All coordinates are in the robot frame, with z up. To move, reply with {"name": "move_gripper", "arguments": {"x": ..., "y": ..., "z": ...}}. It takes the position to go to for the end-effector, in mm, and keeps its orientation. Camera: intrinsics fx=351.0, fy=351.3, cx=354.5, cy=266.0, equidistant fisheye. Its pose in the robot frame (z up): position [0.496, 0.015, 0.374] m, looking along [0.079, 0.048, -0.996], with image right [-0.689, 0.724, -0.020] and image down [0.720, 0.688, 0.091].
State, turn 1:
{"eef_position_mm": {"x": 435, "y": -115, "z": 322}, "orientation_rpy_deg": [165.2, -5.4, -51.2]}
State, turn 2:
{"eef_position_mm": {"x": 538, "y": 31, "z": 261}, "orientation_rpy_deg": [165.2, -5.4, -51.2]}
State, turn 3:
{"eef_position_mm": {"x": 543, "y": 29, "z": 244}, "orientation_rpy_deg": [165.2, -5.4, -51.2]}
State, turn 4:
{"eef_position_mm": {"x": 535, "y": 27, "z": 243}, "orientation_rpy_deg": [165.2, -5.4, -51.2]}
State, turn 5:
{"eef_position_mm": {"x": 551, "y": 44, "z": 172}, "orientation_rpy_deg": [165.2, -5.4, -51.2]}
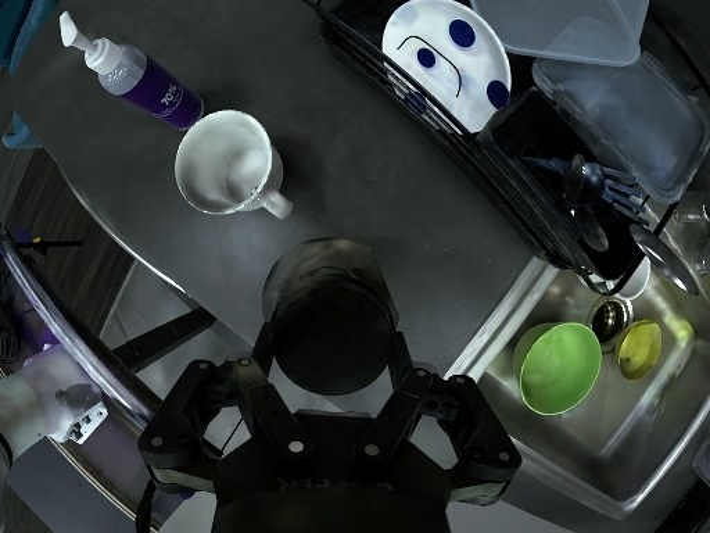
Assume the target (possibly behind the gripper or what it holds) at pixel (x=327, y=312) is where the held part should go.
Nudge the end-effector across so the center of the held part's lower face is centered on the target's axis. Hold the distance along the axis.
{"name": "move_gripper", "arguments": {"x": 552, "y": 37, "z": 172}}
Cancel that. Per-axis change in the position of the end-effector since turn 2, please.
{"x": 13, "y": 13, "z": -89}
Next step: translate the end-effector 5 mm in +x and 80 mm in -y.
{"name": "move_gripper", "arguments": {"x": 556, "y": -36, "z": 172}}
